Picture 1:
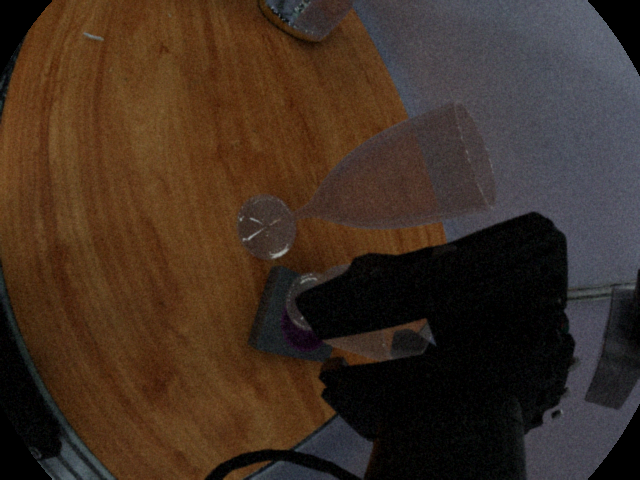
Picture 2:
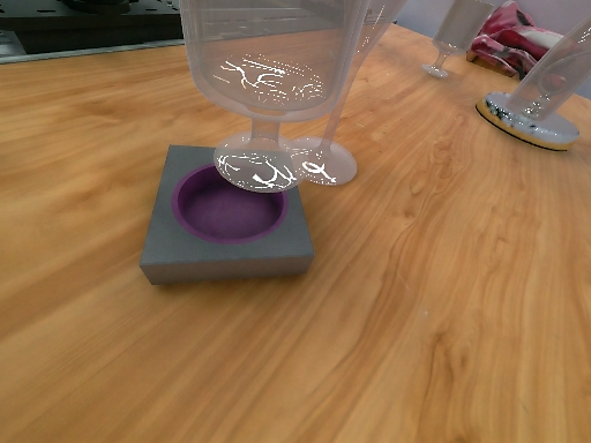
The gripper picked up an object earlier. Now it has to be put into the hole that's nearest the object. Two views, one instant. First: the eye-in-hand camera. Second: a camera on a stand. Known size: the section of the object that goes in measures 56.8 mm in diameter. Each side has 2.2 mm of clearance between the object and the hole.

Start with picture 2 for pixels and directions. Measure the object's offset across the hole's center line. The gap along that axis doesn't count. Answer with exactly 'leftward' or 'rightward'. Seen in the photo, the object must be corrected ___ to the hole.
leftward
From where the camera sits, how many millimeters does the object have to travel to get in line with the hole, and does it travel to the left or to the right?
17 mm, to the left
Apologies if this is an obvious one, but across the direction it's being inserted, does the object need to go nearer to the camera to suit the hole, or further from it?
nearer
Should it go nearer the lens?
Yes
